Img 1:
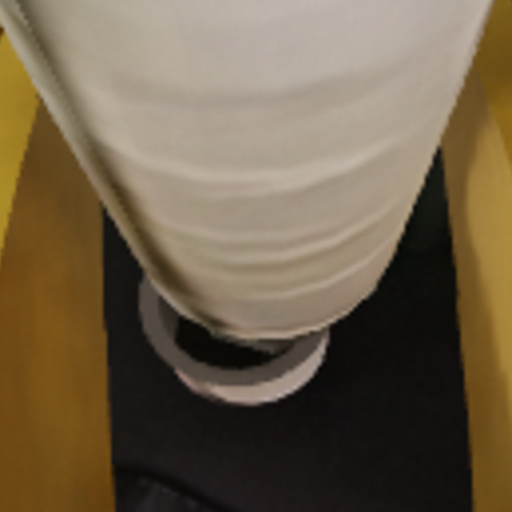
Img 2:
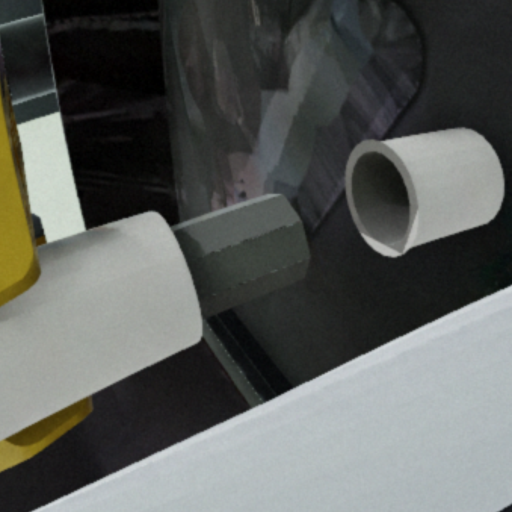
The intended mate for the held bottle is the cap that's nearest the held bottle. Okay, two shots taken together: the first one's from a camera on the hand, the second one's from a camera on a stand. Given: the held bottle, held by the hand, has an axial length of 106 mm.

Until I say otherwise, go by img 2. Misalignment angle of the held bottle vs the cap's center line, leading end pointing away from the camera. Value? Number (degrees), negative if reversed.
-1
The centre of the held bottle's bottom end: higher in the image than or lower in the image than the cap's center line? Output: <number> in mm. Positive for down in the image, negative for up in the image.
1.7
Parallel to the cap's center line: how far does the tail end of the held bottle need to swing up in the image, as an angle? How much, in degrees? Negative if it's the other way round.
1
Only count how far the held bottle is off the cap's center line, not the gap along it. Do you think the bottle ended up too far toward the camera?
No
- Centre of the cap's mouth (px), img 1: [236, 299]
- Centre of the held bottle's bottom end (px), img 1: [267, 280]
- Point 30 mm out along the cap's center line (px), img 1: [222, 234]
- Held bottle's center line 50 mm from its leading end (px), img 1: [260, 119]
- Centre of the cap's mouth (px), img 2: [379, 198]
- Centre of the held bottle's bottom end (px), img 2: [286, 235]
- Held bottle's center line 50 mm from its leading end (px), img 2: [24, 336]
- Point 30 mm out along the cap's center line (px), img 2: [238, 241]
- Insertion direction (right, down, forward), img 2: [0.83, -0.38, 0.40]
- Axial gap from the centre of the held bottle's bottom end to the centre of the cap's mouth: 19.2 mm
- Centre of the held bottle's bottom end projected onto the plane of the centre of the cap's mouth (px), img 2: [369, 210]
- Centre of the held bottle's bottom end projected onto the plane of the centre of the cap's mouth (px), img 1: [271, 317]
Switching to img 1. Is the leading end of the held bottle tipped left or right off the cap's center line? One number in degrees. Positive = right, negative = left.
-1
